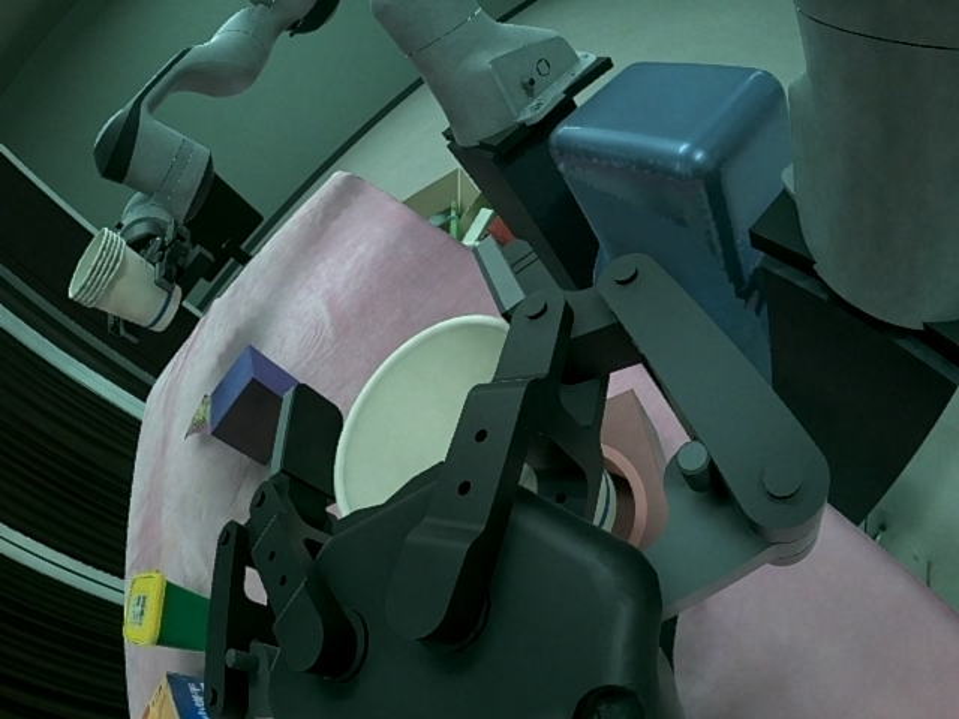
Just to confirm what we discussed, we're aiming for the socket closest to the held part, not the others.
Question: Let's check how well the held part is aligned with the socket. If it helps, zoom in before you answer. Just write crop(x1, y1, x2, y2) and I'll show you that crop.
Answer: crop(370, 310, 770, 710)
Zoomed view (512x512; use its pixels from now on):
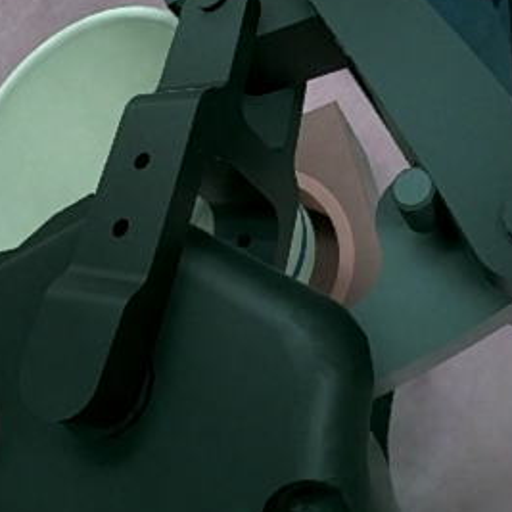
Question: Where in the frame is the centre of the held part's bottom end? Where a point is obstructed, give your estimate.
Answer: (238, 257)
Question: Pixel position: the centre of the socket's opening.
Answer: (251, 263)
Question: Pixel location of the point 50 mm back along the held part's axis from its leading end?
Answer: (153, 204)
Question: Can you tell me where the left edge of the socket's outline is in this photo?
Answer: (172, 279)
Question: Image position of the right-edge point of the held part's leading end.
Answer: (315, 238)
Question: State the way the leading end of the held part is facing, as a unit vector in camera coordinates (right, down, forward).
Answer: [0.55, 0.52, 0.65]
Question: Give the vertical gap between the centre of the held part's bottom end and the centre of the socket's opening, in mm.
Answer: 5.2 mm
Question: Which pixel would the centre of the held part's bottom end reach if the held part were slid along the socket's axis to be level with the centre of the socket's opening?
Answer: (244, 261)
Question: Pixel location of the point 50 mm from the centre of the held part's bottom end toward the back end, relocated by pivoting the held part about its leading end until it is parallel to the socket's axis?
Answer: (157, 204)
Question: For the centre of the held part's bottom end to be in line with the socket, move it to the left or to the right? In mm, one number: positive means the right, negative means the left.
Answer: 2.3
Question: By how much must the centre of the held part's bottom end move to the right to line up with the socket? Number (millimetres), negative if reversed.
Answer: 2.3
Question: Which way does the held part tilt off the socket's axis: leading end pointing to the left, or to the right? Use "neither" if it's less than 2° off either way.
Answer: neither
